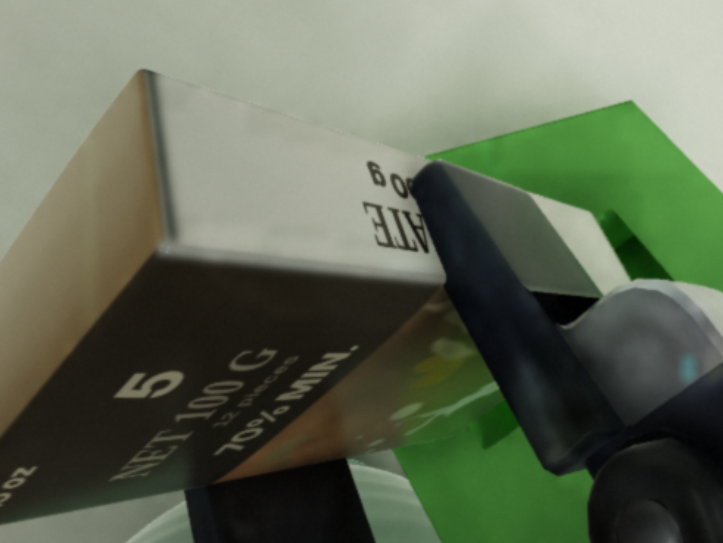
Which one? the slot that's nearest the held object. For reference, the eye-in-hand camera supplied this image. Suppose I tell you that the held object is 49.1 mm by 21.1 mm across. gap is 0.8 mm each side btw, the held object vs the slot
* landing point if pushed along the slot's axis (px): (535,326)
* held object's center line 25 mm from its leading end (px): (421,323)
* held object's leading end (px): (518,325)

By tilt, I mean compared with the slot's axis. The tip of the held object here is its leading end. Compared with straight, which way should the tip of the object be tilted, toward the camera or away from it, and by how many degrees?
Away from the camera, 14.4°

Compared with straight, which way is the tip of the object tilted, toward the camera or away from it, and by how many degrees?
Toward the camera, 14.4°
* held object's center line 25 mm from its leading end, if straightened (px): (454,323)

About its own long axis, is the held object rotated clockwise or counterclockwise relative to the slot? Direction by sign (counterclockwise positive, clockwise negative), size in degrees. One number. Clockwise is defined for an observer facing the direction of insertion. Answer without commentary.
-7.6

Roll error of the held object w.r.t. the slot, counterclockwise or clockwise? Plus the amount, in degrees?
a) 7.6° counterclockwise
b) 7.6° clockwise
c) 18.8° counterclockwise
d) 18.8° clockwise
b
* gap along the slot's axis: 8.9 mm

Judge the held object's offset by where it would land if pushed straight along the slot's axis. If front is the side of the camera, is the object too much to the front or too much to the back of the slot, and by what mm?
Too much to the back, 2.6 mm.

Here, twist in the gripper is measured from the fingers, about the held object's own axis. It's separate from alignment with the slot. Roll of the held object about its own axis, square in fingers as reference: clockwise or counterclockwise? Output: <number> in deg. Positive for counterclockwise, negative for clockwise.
-7.1
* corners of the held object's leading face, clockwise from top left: (419,344), (589,205), (645,301), (452,438)
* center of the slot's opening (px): (547,327)

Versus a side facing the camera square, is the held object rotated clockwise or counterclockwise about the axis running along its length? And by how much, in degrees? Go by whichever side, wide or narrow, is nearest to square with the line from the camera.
31.9° counterclockwise
